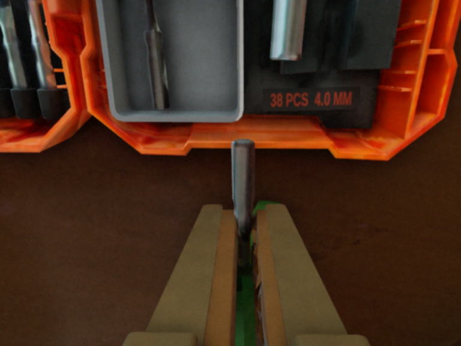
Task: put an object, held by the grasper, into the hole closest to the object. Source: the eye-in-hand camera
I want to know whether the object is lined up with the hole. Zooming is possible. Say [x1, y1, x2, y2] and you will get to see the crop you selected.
[140, 130, 350, 340]
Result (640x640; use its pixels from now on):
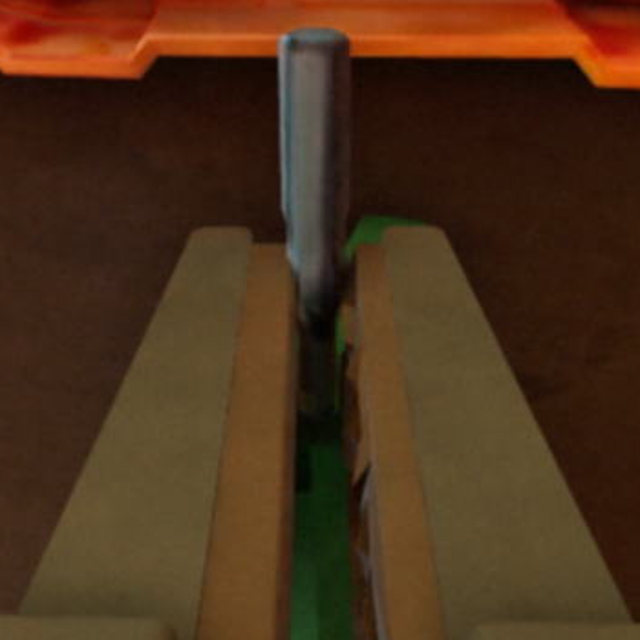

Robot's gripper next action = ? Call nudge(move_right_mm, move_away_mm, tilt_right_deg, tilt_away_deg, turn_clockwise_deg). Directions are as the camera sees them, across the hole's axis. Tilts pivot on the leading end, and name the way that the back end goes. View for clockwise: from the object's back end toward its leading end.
nudge(-2.2, -2.9, -1, 0, 0)

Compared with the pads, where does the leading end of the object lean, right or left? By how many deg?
0°
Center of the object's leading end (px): (318, 411)
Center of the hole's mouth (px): (289, 465)
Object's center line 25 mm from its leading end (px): (314, 80)
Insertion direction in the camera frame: [0.04, 0.94, 0.34]
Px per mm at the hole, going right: 14.2
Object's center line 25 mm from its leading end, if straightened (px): (310, 80)
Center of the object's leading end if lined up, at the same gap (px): (287, 438)
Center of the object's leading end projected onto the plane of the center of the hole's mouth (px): (318, 438)
